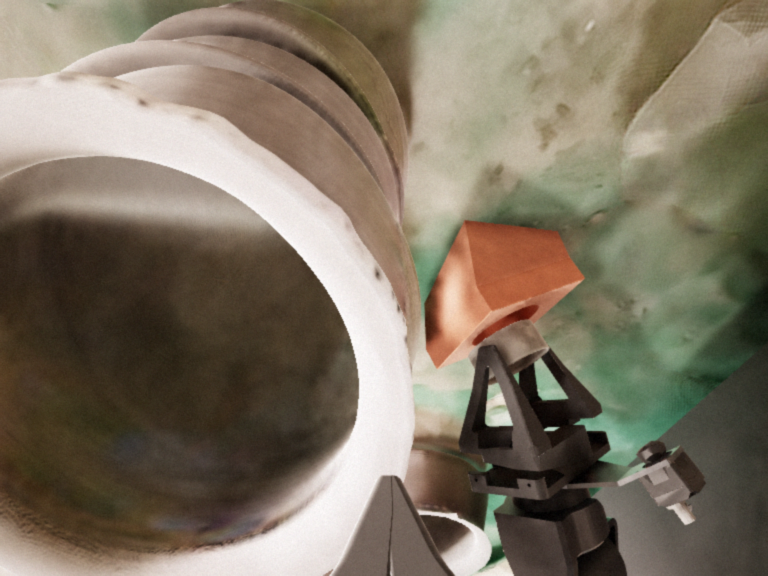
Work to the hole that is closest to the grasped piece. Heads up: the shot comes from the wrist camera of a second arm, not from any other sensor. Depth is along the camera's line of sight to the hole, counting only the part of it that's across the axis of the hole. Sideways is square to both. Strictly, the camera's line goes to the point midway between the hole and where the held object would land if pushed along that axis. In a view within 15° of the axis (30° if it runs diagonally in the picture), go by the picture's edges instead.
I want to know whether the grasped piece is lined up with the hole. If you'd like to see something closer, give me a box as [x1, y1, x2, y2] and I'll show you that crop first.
[410, 250, 570, 410]
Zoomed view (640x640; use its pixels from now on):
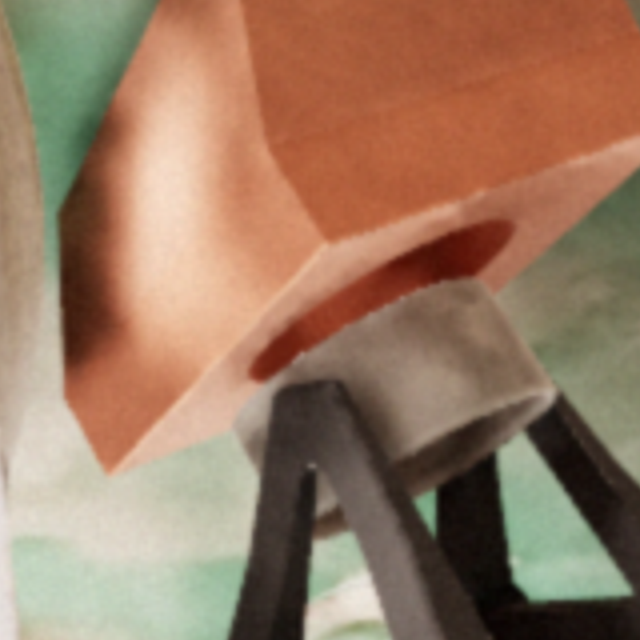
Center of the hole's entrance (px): (381, 303)
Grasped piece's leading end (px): (356, 356)
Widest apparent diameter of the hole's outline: 306 px
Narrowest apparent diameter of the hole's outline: 62 px
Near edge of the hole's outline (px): (365, 274)
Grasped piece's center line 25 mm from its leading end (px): (425, 465)
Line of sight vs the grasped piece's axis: 78°
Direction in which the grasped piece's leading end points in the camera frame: [-0.44, -0.80, 0.40]
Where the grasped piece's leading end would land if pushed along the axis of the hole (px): (333, 319)
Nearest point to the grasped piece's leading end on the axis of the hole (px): (404, 340)
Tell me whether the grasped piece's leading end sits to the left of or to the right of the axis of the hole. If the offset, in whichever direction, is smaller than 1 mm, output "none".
Left
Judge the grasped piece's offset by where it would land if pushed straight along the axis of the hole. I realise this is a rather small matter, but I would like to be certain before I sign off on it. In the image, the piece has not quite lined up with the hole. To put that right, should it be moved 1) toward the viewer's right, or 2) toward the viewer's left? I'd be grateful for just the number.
1
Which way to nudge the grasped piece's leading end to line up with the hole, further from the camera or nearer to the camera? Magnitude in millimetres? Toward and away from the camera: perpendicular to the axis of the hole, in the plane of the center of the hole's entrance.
Hard to tell from this view: probably between 7 mm further and 24 mm further. I'd look again from closer, or from another side.
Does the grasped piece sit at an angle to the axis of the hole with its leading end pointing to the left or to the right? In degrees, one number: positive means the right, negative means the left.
-1
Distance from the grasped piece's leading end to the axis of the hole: 15 mm
